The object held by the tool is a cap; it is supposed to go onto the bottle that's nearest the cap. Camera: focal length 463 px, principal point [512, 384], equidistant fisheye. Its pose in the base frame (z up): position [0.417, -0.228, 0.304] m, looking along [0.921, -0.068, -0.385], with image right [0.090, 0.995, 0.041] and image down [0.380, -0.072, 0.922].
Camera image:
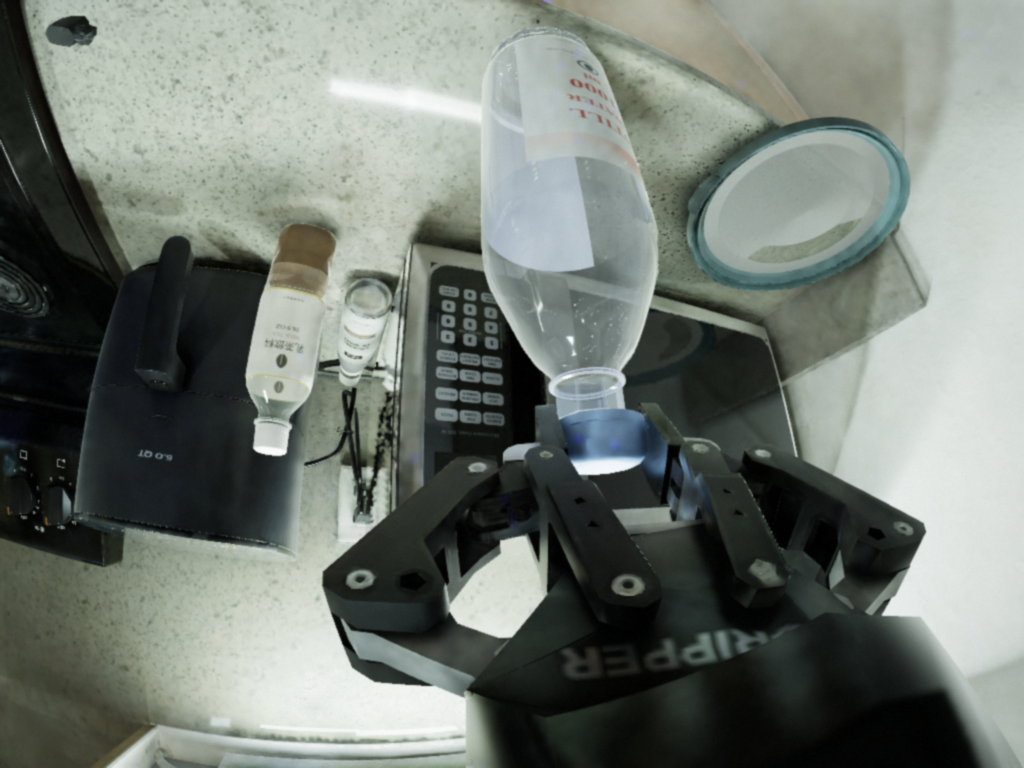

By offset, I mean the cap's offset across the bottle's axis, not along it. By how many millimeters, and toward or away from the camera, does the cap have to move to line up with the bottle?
9.9 mm away from the camera.

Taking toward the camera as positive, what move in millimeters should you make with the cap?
-9.9 mm

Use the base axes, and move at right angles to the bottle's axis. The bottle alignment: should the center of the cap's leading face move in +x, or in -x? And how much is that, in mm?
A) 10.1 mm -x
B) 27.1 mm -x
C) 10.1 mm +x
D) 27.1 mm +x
C

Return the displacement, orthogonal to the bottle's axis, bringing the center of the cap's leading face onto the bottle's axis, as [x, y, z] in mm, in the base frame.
[10.1, -1.4, 0.0]

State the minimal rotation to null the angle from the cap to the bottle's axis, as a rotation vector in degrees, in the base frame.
[-1, 0, 0]

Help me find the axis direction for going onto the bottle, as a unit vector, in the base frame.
[0.00, 0.00, -1.00]

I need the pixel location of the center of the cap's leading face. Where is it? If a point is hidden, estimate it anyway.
[598, 422]

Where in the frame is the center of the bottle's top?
[591, 420]

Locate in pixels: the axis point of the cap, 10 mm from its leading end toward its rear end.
[601, 450]

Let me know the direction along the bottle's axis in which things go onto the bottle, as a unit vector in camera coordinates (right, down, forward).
[-0.04, -0.92, 0.38]

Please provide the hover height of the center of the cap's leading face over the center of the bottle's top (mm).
4.4

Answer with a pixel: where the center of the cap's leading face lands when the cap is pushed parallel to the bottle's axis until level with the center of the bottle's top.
[597, 411]
